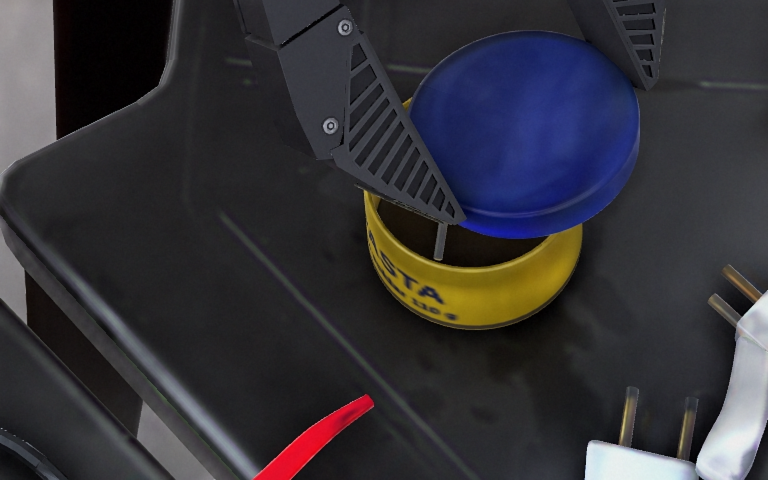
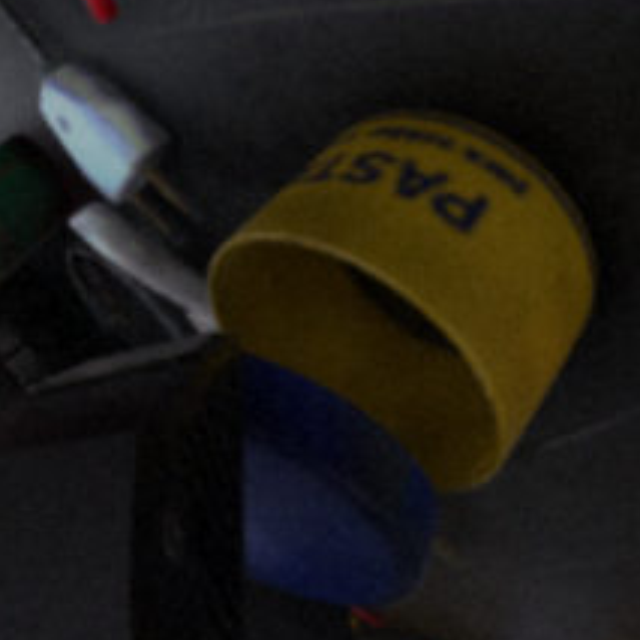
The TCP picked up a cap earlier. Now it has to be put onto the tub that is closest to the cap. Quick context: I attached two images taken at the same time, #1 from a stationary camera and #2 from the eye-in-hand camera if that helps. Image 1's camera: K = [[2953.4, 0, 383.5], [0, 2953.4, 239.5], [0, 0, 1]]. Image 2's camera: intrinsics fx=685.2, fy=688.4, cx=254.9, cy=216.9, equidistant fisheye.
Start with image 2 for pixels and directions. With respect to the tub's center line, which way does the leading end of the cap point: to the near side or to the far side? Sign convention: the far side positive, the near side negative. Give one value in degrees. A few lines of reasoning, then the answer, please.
If it were straight, the cap would be seen about 72° from end-on
It's seen about 65° from end-on
Its rear end leans 72 - 65 = 7° to the near side, so its leading end points to the far side
Final answer: 7
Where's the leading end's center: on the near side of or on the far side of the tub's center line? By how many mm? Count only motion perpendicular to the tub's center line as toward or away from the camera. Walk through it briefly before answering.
Image 2: leading end at [275, 461], tub at [342, 379]
Image 1: leading end at [526, 148], tub at [470, 174]
Let g be the gap along the axis, d the offset away from image 2's camera, and s the offset to the right in image 2
s ≈ -0.1 mm
In image 2 it looks 20.6 mm out along the axis: 0.89 g + 0.45 d = 20.6
In image 1 it looks 16.5 mm across the axis (right is positive): 1.0 d - 0.05 s = 16.5
Solving: g = 14.8 mm, d = 16.5 mm
Final answer: far side, 16.5 mm
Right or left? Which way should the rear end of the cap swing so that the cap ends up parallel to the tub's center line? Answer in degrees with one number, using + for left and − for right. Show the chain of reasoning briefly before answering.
Leading end at [275, 461]
10 mm back along its center line: [251, 502]
If it were straight, that would be at [243, 499]
The difference has a component of 7.9 px right
At about 5.29 px/mm, that's 7.9 / 5.29 = 1.5 mm
Its rear end leans asin(1.5 / 10) = 9° that way, so its leading end points left
Final answer: 9
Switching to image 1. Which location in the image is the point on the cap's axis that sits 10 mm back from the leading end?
[522, 128]
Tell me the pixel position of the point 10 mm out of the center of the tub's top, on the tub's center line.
[470, 158]
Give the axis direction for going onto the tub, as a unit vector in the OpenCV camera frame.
[0.03, 0.46, 0.89]
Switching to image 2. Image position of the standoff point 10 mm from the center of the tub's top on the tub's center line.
[310, 419]
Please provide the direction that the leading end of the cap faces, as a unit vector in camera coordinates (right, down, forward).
[0.46, -0.59, 0.66]
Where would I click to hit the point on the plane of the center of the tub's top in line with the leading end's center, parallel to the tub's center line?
[319, 407]
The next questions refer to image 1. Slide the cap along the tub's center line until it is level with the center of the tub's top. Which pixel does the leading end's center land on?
[525, 172]
